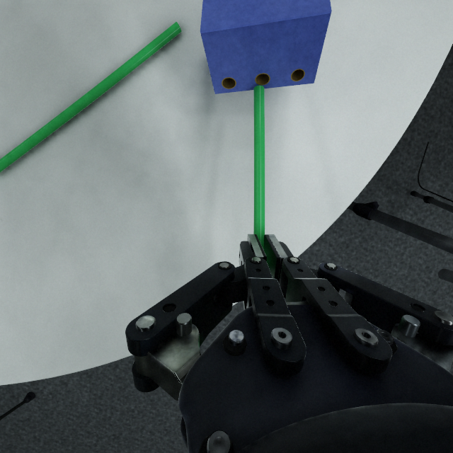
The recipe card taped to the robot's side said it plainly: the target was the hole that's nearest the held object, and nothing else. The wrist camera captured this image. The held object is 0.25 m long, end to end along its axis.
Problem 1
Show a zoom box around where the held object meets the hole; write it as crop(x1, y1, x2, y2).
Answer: crop(210, 50, 310, 150)
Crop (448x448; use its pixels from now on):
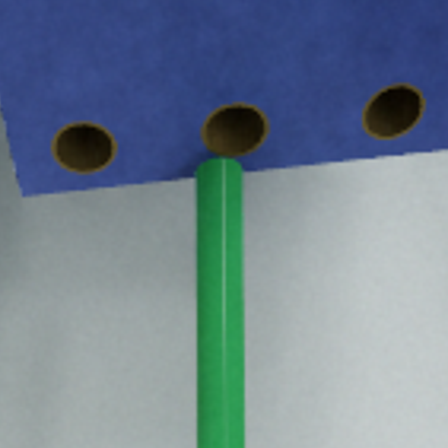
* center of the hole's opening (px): x=234, y=130
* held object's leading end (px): x=219, y=173
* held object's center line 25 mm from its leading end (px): x=217, y=302
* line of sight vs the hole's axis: 40.2 deg
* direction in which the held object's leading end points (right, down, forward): [0.02, -0.99, 0.11]
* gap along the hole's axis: 2.5 mm
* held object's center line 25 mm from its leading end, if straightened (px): x=220, y=284
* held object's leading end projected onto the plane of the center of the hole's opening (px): x=218, y=162
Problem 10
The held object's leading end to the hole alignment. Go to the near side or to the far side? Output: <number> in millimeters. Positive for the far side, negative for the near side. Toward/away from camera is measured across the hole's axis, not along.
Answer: -6.0
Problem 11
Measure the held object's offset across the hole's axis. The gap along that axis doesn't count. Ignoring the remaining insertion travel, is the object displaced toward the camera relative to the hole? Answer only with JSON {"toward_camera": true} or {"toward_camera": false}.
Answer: {"toward_camera": false}
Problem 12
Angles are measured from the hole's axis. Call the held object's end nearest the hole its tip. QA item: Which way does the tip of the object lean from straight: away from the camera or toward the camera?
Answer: The tip leans 10.6° toward the camera.
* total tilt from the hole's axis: 10.7 deg
